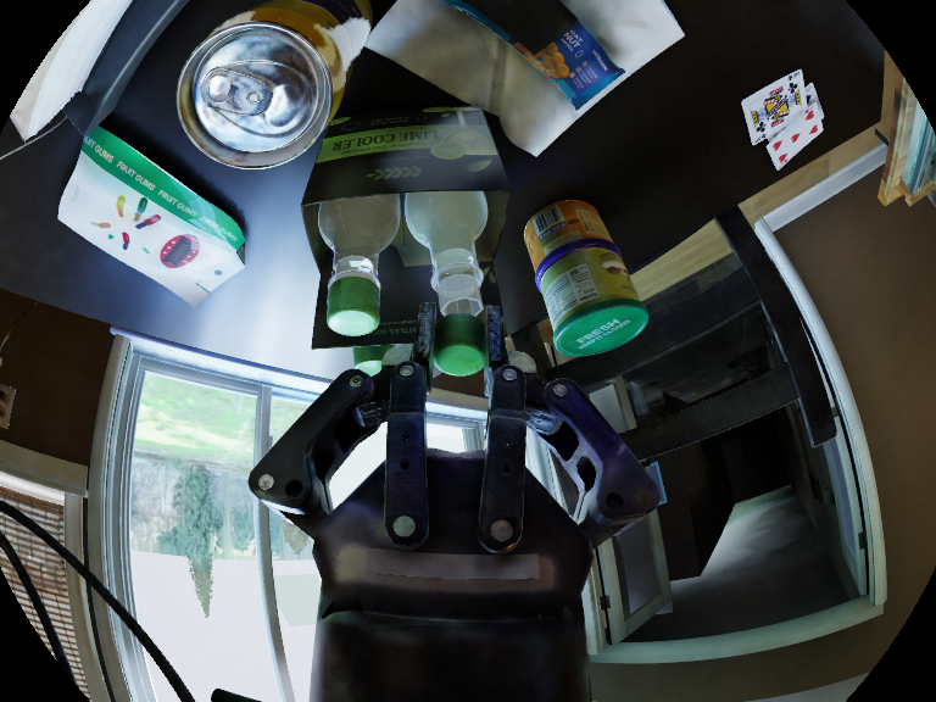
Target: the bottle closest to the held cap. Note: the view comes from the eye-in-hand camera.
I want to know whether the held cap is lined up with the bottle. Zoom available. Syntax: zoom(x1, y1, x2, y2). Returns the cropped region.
zoom(400, 260, 530, 390)
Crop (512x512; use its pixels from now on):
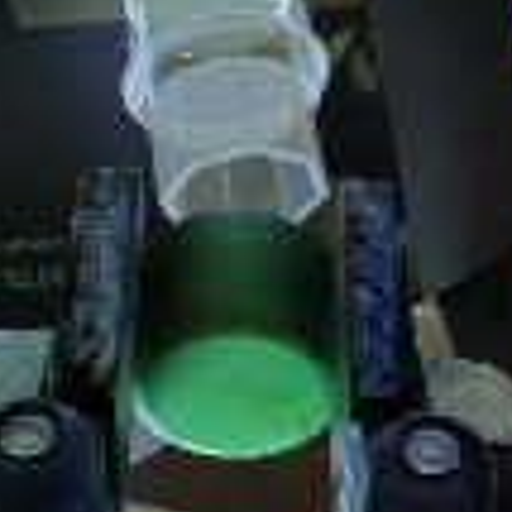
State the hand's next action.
Tilt the held cap's rear end 8° to the right and 15° away from the viewer, pivoting on its leading end. Shift the held cap 2.5 mm to the right and 7.8 mm toward the viewer. Then push it straight on.
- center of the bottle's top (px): (244, 196)
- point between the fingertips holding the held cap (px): (241, 233)
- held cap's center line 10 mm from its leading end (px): (235, 347)
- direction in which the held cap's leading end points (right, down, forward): [0.01, -0.75, 0.66]
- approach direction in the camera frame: [-0.14, -0.89, 0.44]
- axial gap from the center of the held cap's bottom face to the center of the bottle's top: 7.7 mm
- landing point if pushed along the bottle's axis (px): (229, 233)
